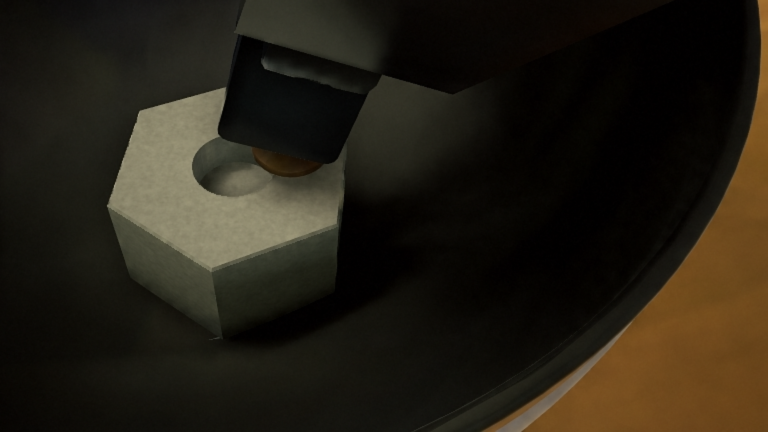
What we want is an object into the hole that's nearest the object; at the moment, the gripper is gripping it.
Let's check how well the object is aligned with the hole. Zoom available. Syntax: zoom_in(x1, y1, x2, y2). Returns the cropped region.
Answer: zoom_in(80, 0, 410, 330)
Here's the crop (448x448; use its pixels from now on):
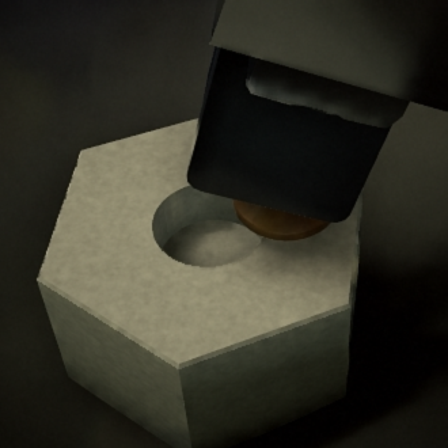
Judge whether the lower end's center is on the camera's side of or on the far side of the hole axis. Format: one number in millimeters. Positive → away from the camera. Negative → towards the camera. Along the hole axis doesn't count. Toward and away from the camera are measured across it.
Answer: +2
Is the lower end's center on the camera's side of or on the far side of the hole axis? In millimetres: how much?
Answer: 2 mm to the far side
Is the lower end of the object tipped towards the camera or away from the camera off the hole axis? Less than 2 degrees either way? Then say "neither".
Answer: neither
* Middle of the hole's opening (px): x=209, y=223
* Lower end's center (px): x=286, y=202
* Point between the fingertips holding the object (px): x=275, y=152
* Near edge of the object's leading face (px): x=290, y=242
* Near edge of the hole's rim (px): x=210, y=267
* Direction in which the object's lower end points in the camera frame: [-0.09, 0.61, 0.79]
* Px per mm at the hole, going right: 7.2
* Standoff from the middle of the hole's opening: 2 mm
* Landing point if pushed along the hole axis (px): x=286, y=210
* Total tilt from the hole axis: 0 degrees
